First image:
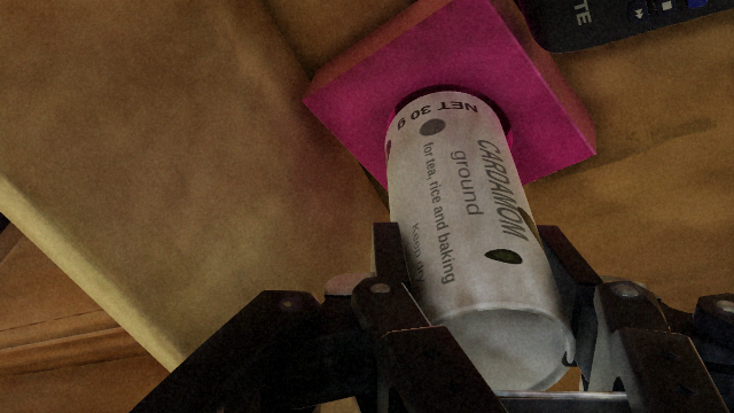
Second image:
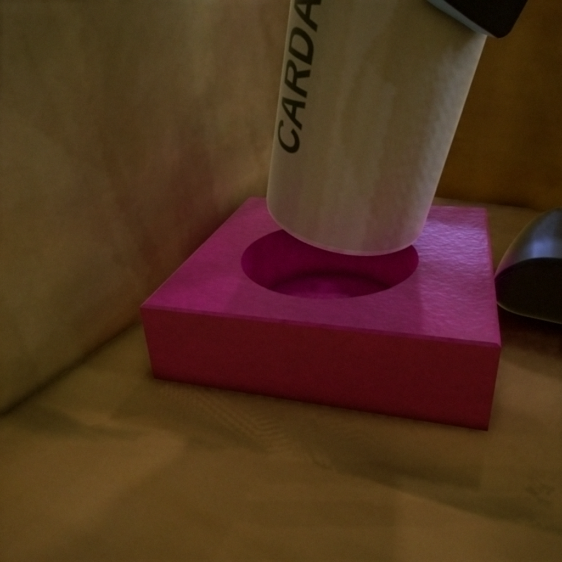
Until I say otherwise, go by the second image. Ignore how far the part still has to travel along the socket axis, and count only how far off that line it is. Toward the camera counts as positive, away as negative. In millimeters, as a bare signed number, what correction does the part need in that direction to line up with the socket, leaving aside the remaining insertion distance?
4.6
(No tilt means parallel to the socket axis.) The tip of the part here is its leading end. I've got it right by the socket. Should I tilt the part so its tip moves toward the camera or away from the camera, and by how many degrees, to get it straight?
Tip toward the camera, 8°
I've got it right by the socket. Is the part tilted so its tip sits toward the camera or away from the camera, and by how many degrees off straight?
Tip away from the camera, 8°
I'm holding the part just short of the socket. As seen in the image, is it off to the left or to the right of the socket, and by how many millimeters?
To the right, 3.9 mm
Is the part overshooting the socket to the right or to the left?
right
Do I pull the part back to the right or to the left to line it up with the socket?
left
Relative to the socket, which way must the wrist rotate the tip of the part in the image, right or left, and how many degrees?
Right, 11 degrees
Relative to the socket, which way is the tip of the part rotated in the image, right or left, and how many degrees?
Left, 11 degrees
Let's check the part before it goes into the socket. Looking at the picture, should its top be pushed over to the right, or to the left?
Left
